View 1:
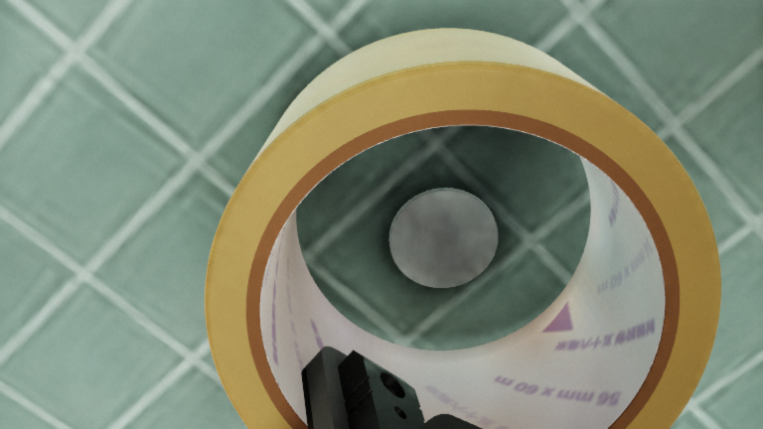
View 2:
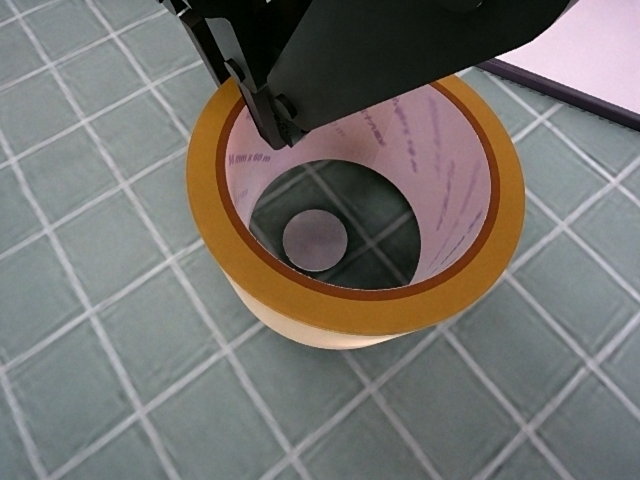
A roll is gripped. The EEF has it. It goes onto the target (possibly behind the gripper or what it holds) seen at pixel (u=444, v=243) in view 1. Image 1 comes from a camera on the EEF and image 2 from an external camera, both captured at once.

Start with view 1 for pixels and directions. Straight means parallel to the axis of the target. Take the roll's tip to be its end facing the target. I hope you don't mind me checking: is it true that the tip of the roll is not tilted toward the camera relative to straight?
Yes
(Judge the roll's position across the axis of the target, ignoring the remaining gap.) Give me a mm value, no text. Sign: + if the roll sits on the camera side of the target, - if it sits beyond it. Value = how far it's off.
8.9
